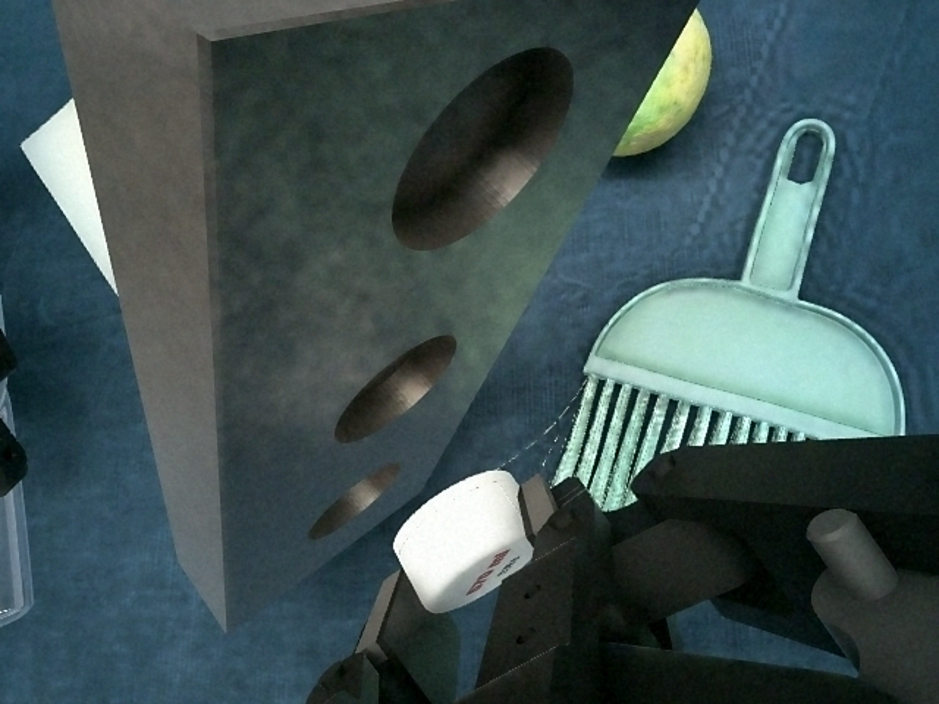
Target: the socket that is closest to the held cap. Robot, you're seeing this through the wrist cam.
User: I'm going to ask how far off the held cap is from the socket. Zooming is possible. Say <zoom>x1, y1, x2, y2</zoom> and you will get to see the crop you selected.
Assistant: <zoom>210, 280, 620, 690</zoom>
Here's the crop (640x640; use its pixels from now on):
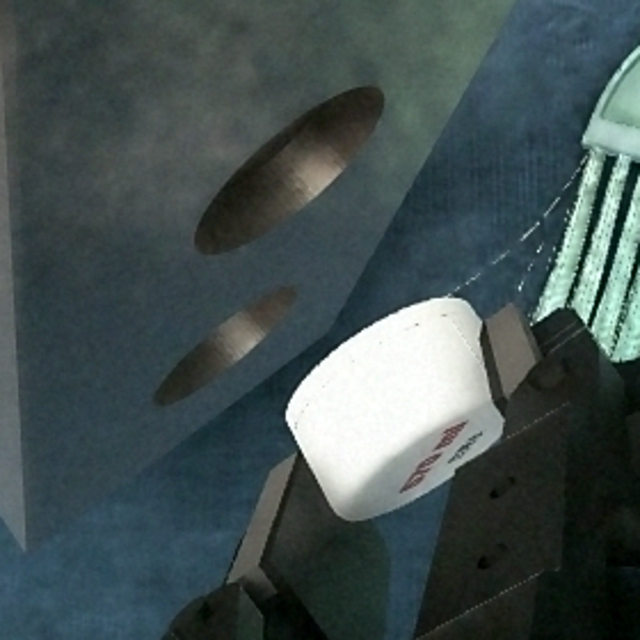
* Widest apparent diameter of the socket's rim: 244 px
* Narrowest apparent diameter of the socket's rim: 73 px
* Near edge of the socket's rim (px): (269, 138)
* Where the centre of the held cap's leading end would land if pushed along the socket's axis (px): (262, 221)
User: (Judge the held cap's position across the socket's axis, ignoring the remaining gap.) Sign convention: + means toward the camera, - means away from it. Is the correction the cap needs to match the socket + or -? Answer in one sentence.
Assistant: The correction is +.
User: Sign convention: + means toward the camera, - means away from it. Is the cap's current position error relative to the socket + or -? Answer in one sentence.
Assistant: The error is -.
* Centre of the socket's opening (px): (293, 172)
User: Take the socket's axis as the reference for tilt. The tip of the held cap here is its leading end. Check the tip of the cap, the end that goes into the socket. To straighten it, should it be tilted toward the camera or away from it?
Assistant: Toward the camera
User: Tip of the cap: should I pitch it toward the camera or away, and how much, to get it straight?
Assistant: Toward, 14°
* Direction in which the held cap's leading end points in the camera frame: [-0.51, -0.69, 0.51]
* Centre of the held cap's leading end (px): (379, 362)
